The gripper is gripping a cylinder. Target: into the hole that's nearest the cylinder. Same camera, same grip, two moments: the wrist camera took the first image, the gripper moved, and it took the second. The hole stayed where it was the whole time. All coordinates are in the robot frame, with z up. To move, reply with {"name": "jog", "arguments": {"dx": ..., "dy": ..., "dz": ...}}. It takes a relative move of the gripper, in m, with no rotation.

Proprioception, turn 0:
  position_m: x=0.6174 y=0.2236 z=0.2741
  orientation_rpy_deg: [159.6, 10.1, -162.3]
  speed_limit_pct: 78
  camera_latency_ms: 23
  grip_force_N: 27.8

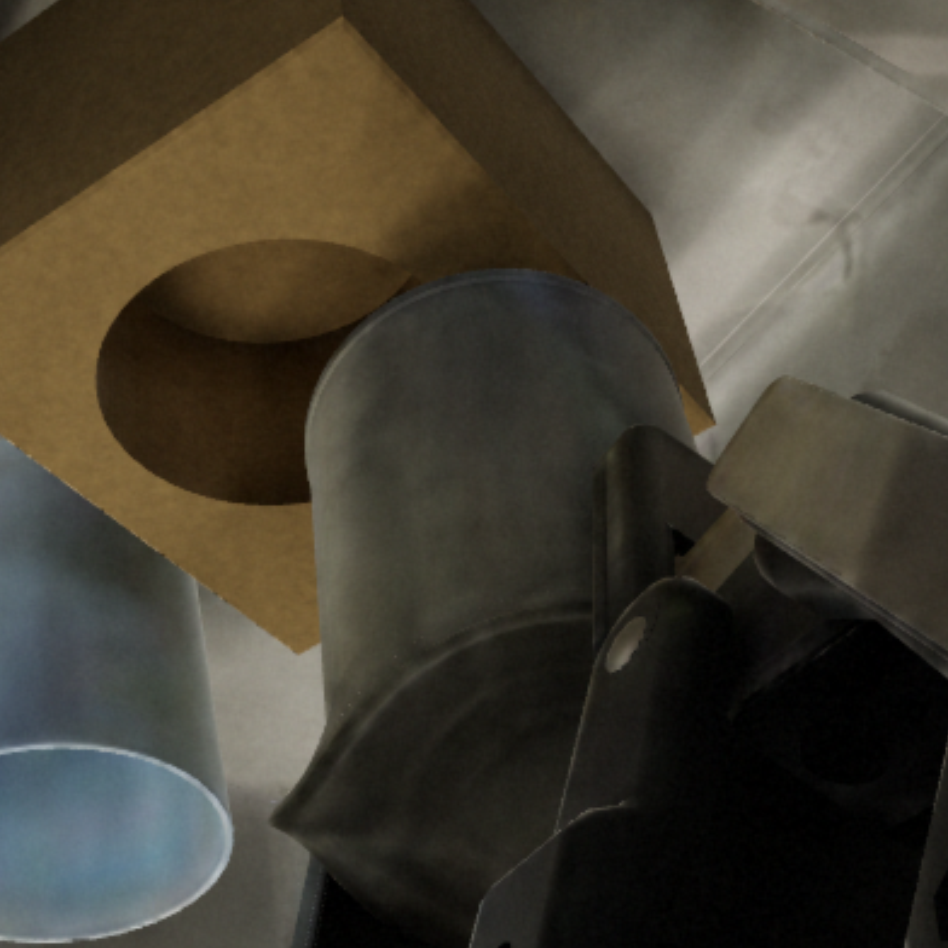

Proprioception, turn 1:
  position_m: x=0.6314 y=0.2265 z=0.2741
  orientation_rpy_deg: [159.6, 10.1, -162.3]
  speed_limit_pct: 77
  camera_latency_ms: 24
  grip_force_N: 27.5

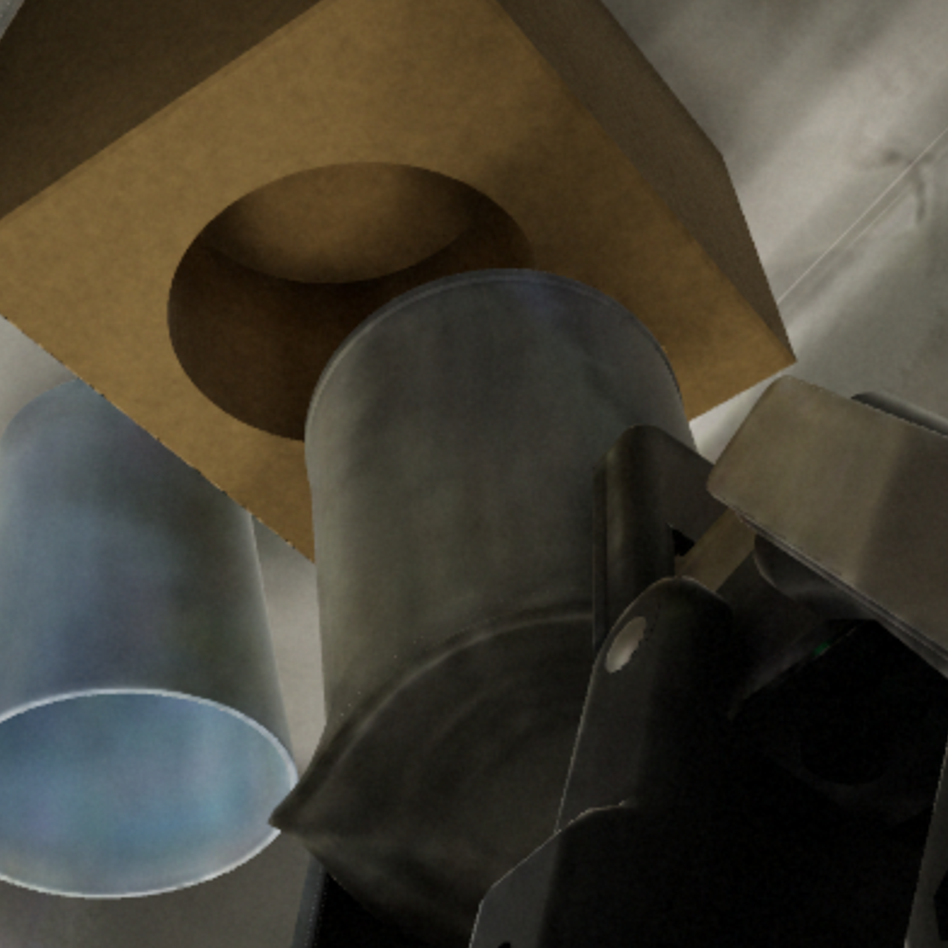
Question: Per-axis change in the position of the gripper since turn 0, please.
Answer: x=0.0140 y=0.0029 z=0.0000
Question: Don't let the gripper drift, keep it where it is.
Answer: {"name": "jog", "arguments": {"dx": 0.0000, "dy": 0.0000, "dz": 0.0000}}
